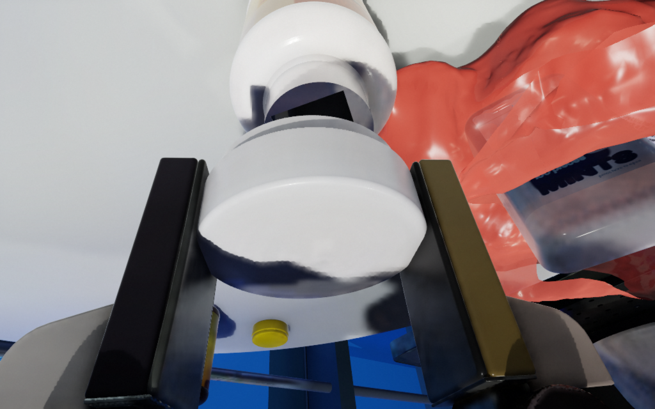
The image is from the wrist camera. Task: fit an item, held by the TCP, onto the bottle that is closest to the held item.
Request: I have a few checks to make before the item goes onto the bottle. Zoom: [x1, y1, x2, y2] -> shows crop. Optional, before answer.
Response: [140, 0, 500, 360]
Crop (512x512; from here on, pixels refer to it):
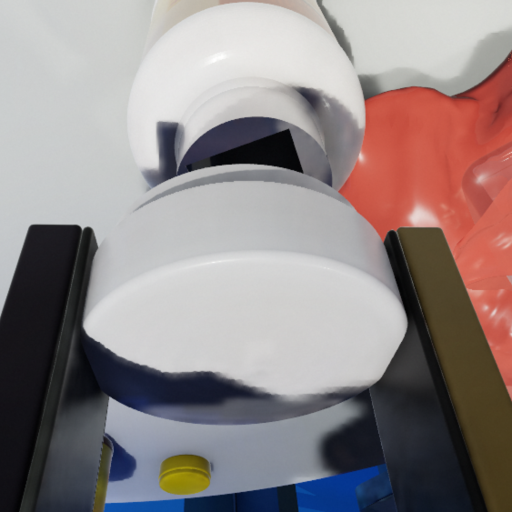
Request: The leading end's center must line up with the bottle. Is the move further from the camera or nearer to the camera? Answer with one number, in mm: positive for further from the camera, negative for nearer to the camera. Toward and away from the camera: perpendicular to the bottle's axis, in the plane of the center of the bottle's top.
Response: +9.3
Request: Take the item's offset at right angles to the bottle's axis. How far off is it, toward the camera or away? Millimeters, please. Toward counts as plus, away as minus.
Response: +9.3 mm
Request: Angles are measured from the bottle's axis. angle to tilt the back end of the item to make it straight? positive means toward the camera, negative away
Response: +7°
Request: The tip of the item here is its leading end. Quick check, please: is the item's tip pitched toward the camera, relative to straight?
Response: Yes
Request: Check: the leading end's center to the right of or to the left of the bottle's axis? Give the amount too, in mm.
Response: 3.5 mm left
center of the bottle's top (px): [254, 191]
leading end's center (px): [240, 267]
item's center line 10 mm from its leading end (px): [244, 325]
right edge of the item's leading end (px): [366, 256]
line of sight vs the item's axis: 50°
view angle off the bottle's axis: 34°
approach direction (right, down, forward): [-0.08, -0.71, 0.70]
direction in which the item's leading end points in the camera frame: [-0.08, -0.79, 0.60]
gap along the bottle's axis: 32.5 mm
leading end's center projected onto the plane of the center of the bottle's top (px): [233, 151]
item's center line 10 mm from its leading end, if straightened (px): [244, 319]
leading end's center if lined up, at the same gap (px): [268, 308]
